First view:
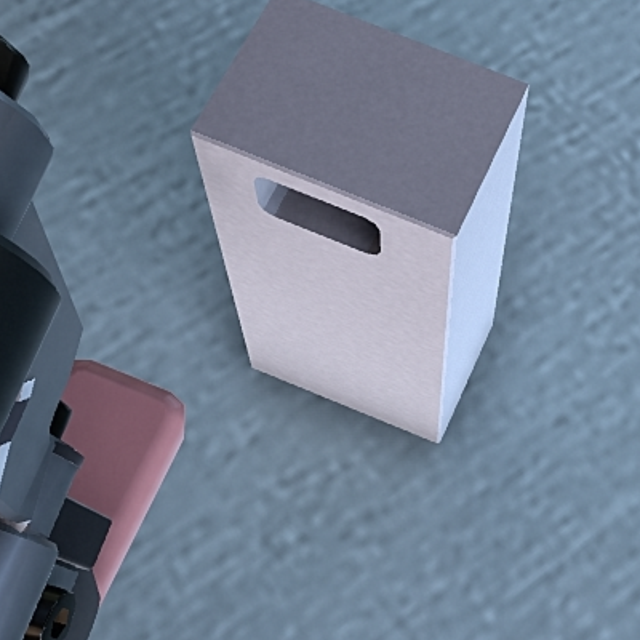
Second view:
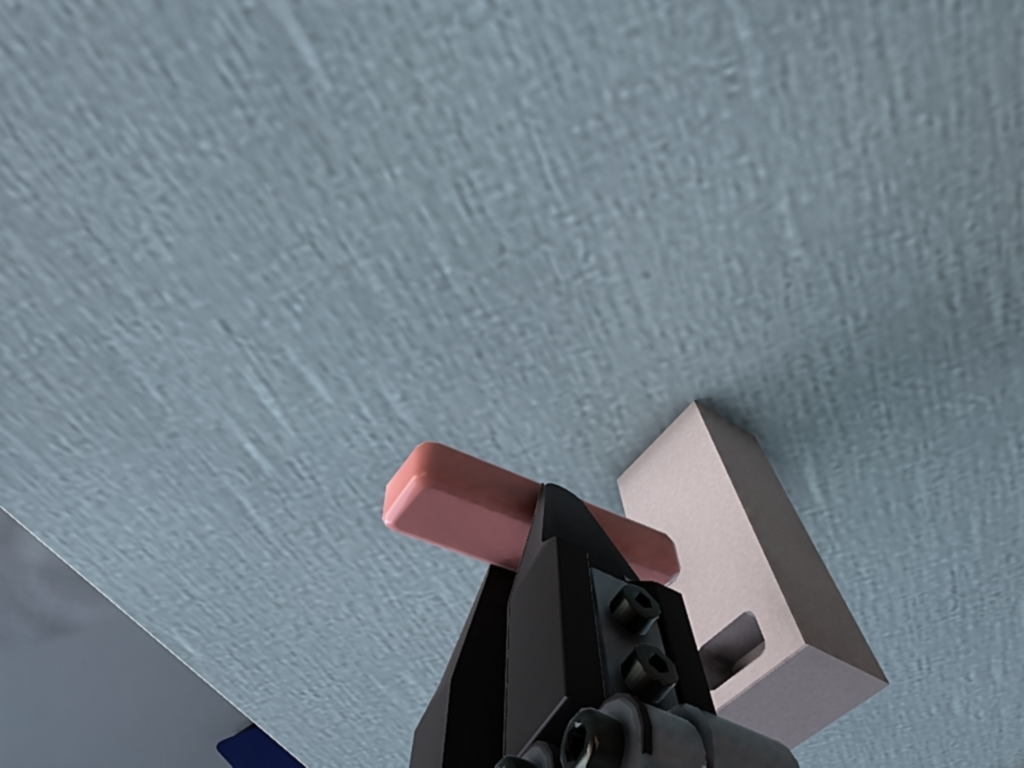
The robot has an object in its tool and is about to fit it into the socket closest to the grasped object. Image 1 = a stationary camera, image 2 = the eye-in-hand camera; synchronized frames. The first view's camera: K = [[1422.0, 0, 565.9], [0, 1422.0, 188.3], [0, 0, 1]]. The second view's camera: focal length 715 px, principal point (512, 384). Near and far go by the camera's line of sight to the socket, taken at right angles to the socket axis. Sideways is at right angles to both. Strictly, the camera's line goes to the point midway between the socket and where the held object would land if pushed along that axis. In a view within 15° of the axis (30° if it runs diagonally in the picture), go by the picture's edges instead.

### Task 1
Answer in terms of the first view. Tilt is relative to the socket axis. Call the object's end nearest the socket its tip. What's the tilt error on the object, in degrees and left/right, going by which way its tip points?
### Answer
2° left

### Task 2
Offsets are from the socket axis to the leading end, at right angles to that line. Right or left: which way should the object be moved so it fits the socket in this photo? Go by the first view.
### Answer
right

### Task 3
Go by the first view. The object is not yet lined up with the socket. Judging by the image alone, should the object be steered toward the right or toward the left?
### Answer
Toward the right

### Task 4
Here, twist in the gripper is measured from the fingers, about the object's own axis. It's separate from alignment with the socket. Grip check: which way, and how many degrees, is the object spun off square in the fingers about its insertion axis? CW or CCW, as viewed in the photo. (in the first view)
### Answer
CW 14°

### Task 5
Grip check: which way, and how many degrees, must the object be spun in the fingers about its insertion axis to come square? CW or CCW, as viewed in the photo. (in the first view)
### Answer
CCW 14°

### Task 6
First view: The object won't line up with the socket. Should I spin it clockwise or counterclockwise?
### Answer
Spin it 7° counterclockwise.

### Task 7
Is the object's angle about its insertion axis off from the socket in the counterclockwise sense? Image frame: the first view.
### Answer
No.

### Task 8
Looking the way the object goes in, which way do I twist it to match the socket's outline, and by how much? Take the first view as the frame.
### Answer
Counterclockwise, 7°

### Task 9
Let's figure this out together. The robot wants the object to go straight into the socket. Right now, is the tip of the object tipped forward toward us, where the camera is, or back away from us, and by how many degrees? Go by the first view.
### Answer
Back away from us, 5 degrees.
